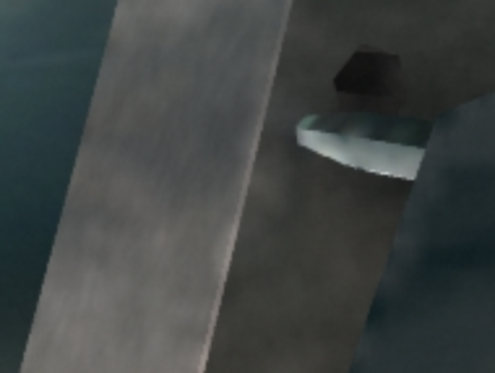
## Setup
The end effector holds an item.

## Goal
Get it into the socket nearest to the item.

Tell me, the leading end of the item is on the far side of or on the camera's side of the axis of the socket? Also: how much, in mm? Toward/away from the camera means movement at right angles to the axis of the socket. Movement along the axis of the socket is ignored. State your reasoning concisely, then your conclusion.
Leading end at [308, 131], socket at [371, 89]
Gap along the axis ≈ 1.6 mm
Pushed straight in, it lands at [297, 130]
Its miss has a component of 67.7 px towards the camera
Scale that way ≈ 11.1 px/mm
Offset = 67.7 / 11.1 = 6.1 mm
=> camera's side, 6.1 mm
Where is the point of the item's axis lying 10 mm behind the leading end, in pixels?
[380, 143]
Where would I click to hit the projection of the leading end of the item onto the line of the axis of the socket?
[382, 90]
